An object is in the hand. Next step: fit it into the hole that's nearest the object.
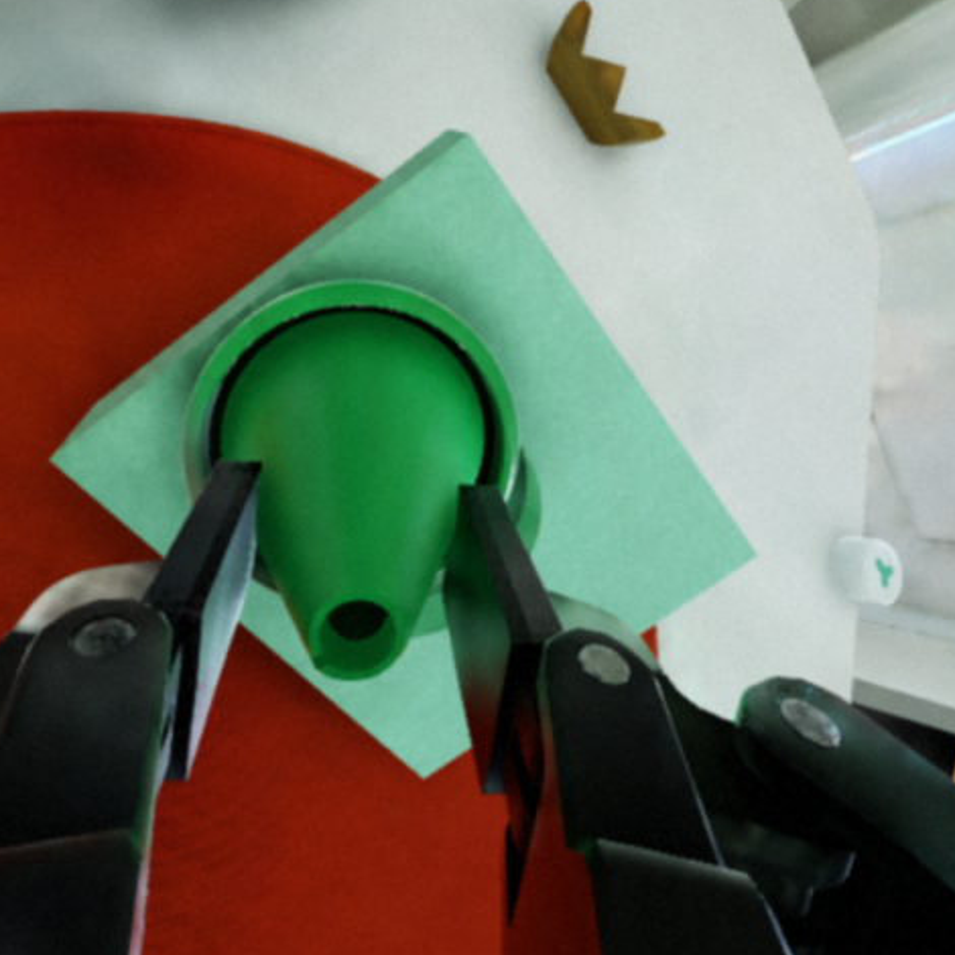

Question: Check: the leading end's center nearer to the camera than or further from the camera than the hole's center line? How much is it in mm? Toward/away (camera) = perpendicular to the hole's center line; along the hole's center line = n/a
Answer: nearer, 31.8 mm
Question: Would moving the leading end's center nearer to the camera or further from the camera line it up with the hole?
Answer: further
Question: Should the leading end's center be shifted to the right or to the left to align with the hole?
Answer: right
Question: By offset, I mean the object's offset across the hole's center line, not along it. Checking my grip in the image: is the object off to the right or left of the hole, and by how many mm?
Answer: Left, 8.7 mm
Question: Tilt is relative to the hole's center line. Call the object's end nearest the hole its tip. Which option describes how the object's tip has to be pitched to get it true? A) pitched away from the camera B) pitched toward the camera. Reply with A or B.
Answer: B
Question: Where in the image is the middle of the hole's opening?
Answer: x=401, y=525
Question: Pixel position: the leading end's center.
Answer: x=355, y=436
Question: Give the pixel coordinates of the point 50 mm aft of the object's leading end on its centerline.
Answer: x=356, y=550
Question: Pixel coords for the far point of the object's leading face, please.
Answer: x=371, y=582
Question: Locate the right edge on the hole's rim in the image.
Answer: x=541, y=506
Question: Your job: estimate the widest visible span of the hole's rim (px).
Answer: 290 px
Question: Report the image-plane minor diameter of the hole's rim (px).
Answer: 241 px
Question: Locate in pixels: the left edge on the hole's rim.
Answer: x=255, y=545
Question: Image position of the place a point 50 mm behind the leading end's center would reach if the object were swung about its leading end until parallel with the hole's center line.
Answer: x=363, y=604
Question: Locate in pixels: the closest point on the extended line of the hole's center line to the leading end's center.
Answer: x=405, y=549
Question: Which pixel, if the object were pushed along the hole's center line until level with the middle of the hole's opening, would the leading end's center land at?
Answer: x=354, y=417
